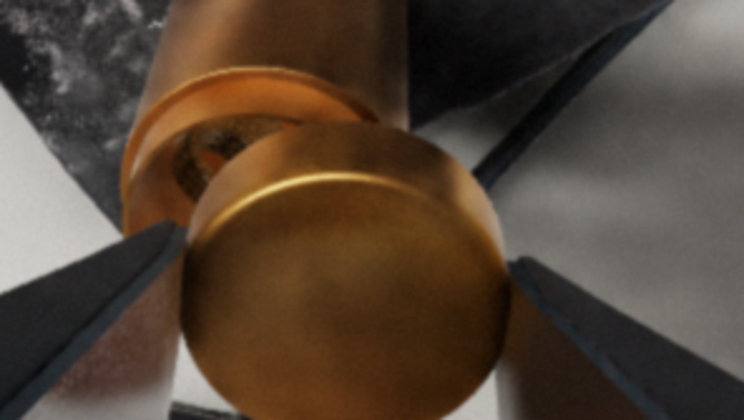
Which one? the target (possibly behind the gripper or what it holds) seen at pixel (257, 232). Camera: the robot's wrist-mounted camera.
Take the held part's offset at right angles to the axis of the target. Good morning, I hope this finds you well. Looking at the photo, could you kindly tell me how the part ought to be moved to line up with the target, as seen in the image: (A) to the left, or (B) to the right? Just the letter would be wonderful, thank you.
A
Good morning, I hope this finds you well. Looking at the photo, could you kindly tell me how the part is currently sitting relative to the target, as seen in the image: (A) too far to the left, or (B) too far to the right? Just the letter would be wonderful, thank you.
B
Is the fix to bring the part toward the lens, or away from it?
Away from the lens, 3 mm.
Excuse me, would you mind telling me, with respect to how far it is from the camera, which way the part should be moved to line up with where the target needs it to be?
Farther from the camera
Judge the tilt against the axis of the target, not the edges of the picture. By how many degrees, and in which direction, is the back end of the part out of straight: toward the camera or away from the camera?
3°, toward the camera
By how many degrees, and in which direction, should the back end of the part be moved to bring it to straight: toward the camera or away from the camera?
3°, away from the camera
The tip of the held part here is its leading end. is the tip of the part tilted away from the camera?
yes
